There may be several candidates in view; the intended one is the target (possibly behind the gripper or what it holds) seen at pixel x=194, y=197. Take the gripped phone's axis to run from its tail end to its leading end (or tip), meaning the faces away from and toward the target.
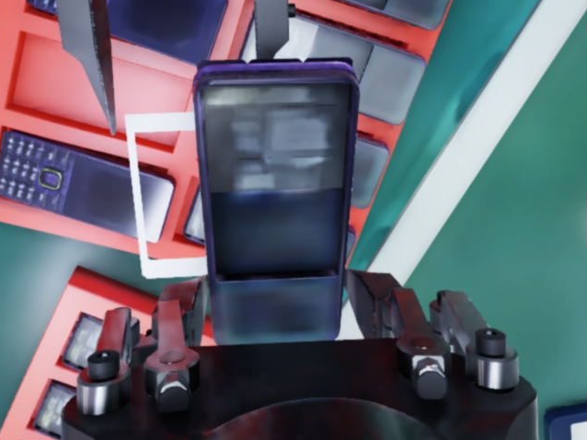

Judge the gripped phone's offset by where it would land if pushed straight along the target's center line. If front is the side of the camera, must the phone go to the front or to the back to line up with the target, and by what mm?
To the back, 4.5 mm.
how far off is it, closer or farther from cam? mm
closer, 4.5 mm
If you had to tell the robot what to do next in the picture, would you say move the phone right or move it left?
I'd say move it left.
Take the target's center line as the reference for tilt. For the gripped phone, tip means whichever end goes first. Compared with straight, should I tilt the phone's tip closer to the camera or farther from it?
Farther from the camera.
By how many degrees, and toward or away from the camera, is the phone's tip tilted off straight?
13 degrees, toward the camera.
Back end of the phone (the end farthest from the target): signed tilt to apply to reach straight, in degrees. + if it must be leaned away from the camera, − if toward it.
-13°
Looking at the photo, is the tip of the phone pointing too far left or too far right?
It's pointing too far left.
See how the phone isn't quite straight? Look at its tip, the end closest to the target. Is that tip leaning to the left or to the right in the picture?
Left
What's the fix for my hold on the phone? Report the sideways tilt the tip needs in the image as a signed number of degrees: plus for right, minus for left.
2°
